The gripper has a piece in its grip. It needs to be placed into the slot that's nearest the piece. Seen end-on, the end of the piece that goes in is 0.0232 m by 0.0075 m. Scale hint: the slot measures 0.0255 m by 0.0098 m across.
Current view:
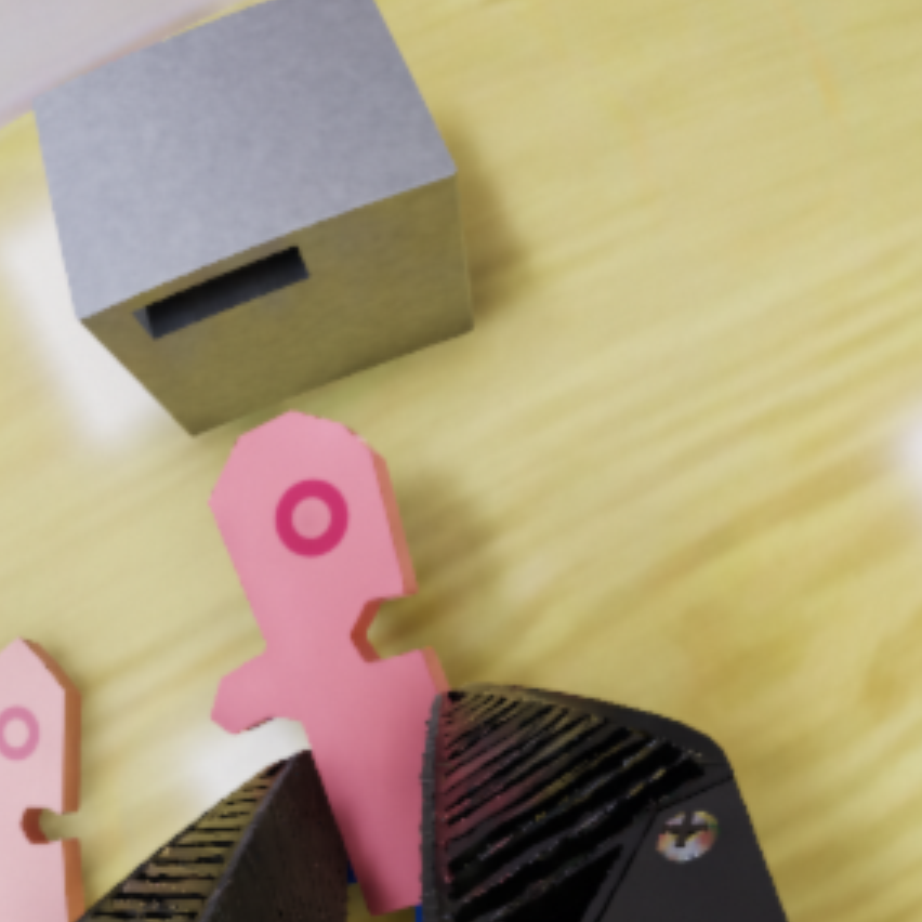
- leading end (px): (276, 426)
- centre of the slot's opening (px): (222, 293)
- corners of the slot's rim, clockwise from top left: (130, 312), (296, 244), (310, 277), (153, 340)
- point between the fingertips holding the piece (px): (390, 745)
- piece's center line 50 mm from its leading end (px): (402, 780)
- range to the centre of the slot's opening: 14.5 cm
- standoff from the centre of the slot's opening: 24.0 mm
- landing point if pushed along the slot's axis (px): (230, 283)

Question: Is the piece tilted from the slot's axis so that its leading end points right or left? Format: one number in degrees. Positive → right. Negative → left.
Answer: -1

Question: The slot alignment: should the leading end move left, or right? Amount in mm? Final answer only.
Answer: left, 1.6 mm

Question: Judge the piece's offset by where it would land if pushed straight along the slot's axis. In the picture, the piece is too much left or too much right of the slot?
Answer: Too much right

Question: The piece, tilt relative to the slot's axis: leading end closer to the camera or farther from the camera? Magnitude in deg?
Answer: closer, 6°

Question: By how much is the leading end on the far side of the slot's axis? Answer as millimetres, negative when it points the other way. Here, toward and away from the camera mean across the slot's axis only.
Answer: -2.0

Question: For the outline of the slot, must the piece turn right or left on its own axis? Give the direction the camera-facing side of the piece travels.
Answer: right

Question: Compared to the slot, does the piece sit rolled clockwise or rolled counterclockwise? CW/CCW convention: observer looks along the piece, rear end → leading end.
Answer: counterclockwise
